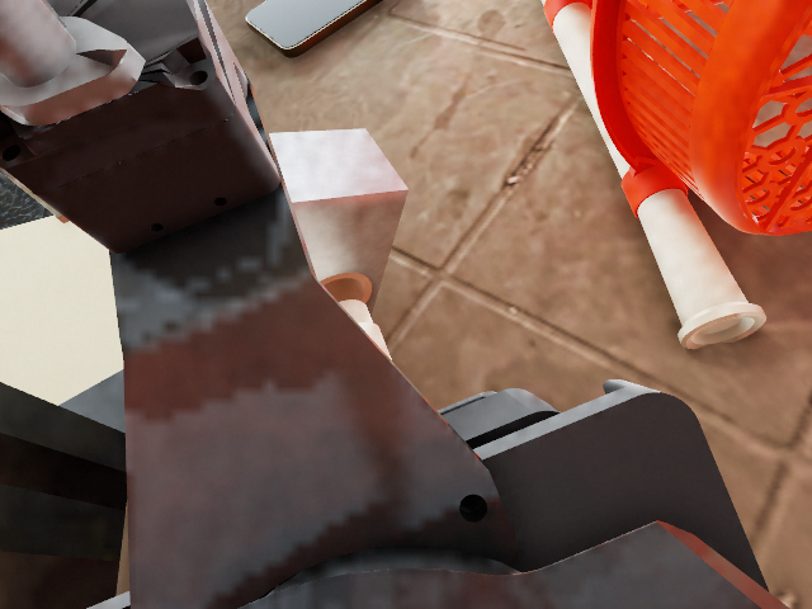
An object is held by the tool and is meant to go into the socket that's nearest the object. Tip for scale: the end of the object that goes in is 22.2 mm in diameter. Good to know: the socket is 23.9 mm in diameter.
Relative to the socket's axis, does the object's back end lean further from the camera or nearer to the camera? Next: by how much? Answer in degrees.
7 degrees further
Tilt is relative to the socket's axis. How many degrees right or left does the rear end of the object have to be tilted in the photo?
7° right.
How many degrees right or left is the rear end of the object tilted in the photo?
7° left.
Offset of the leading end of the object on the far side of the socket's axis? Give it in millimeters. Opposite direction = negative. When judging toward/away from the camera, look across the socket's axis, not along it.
-2.9
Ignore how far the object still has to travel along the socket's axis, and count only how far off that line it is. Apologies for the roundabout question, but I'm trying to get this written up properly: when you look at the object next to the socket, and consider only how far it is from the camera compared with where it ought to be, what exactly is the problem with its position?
It's too close to the camera
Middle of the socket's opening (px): [335, 300]
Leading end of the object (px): [341, 313]
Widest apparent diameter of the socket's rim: 64 px
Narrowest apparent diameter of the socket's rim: 36 px
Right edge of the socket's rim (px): [364, 286]
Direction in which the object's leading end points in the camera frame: [-0.35, -0.84, 0.42]
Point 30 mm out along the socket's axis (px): [367, 363]
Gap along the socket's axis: 8.1 mm
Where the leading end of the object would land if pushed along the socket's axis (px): [333, 296]
